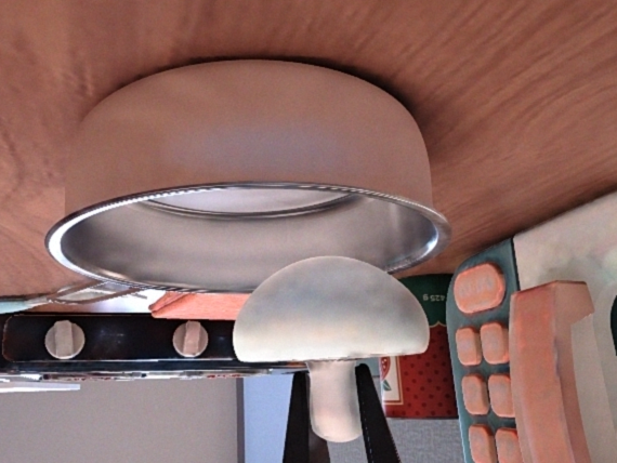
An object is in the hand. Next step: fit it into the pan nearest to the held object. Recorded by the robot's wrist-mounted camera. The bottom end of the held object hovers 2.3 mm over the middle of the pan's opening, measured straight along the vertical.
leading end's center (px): (323,257)
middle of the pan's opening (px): (251,258)
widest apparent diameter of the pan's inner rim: 378 px
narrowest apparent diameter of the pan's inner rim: 100 px
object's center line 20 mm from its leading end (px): (329,340)
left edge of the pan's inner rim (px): (74,266)
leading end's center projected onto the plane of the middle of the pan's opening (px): (323,247)

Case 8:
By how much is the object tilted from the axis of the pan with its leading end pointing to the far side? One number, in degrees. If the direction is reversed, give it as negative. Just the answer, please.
-5

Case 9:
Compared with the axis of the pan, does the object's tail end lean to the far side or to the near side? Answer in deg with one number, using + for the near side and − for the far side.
-5

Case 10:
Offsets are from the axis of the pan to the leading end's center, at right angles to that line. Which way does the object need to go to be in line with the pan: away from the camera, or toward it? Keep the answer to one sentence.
It needs to go away from the camera.

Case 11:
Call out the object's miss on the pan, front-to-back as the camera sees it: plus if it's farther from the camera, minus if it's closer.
-8 mm
